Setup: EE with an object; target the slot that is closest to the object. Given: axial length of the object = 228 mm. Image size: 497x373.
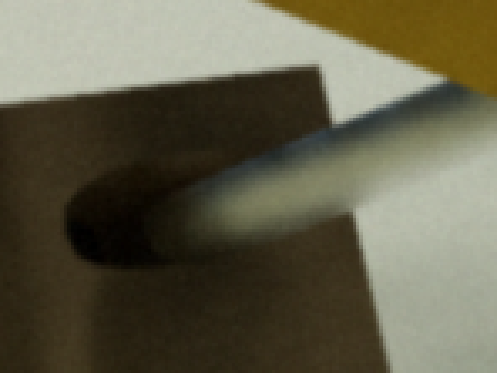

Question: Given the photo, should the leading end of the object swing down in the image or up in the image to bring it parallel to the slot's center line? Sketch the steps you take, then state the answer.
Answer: Leading end at (191, 231)
20 mm back along its center line: (368, 157)
If it were straight, that would be at (371, 168)
The difference has a component of 11.3 px up in the image
At about 15.2 px/mm, that's 11.3 / 15.2 = 0.7 mm
Its back end leans asin(0.7 / 20) = 2° that way, so its leading end points down in the image
Answer: up
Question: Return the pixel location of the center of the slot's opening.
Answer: (177, 208)
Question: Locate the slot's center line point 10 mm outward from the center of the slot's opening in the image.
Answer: (264, 177)
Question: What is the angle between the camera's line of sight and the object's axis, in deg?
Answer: 39
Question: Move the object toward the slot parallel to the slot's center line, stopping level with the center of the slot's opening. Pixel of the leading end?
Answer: (183, 234)
